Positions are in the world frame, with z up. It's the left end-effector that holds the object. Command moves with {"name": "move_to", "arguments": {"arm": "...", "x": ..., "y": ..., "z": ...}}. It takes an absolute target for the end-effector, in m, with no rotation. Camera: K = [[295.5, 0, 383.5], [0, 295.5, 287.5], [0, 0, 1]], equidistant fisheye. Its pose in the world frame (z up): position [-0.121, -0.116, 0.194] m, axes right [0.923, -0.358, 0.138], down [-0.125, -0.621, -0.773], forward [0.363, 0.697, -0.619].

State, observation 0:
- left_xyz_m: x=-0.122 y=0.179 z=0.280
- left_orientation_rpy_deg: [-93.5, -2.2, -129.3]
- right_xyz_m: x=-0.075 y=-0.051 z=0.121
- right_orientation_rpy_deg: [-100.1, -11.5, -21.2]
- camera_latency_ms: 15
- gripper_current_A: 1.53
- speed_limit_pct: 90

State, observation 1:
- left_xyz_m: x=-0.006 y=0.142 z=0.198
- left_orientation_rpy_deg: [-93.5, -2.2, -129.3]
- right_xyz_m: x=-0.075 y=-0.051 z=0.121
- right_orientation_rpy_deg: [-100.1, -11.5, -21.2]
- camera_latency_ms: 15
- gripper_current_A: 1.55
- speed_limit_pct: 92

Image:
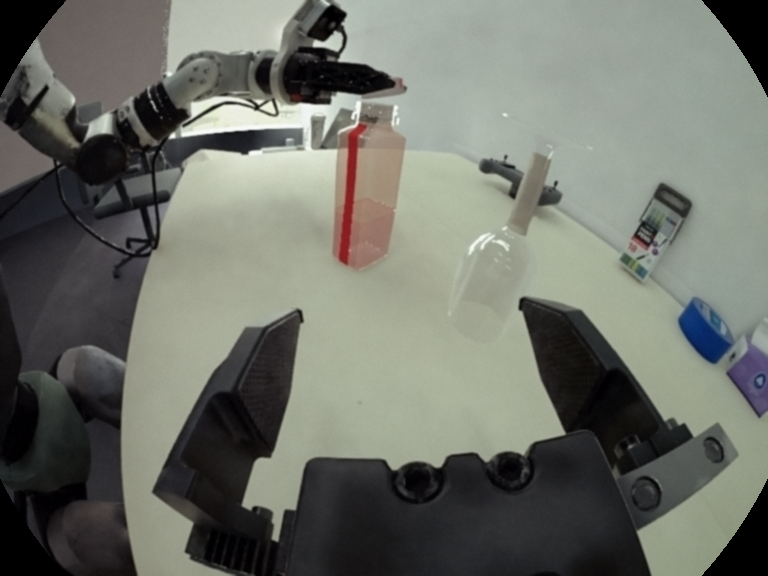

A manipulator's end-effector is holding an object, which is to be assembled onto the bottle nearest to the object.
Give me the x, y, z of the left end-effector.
x=-0.006 y=0.142 z=0.198
